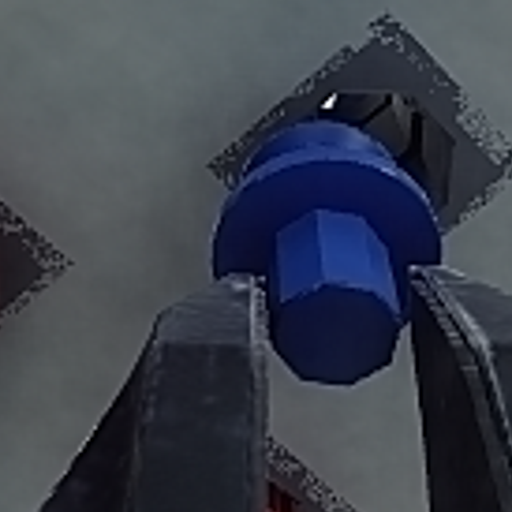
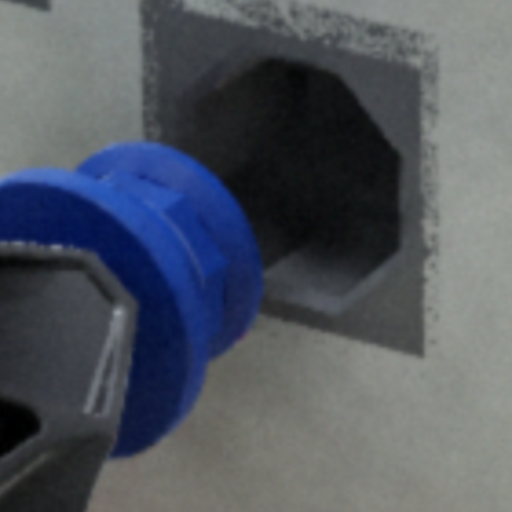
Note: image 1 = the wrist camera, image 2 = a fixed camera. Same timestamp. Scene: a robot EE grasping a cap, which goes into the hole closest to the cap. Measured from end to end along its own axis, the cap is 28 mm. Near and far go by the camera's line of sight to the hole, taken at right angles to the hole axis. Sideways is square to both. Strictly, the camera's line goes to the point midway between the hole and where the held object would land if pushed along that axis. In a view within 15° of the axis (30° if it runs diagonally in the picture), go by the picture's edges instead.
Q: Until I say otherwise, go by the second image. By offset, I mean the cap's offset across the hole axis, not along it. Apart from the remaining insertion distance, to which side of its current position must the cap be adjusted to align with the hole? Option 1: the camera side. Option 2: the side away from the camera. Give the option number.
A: 1
